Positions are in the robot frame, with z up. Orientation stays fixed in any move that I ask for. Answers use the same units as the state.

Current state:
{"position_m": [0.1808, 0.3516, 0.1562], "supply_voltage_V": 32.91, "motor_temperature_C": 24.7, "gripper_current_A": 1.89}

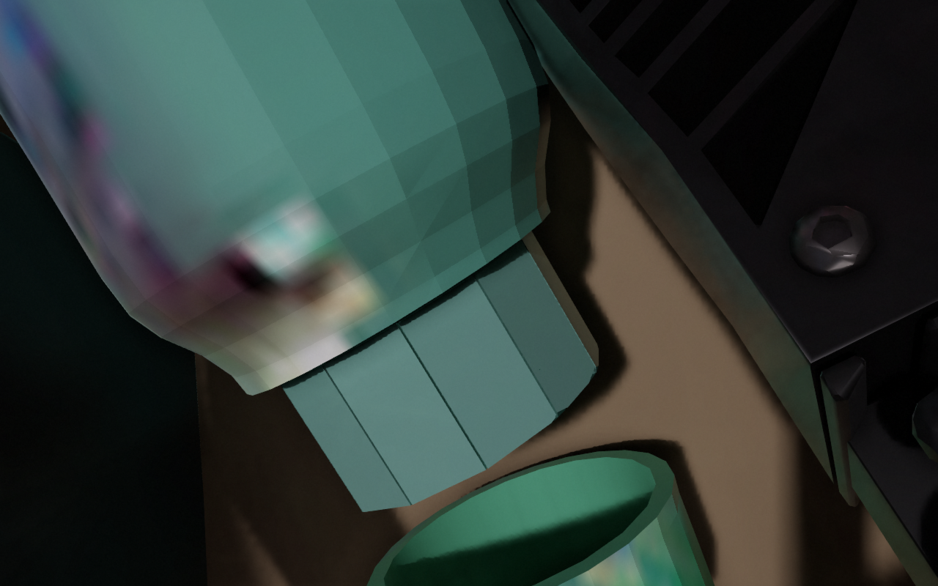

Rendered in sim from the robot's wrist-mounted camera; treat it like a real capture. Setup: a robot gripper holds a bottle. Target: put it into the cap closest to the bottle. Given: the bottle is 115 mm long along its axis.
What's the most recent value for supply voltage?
32.91 V

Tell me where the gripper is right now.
[0.1808, 0.3516, 0.1562]

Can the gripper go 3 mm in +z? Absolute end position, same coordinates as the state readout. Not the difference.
[0.1808, 0.3516, 0.1592]
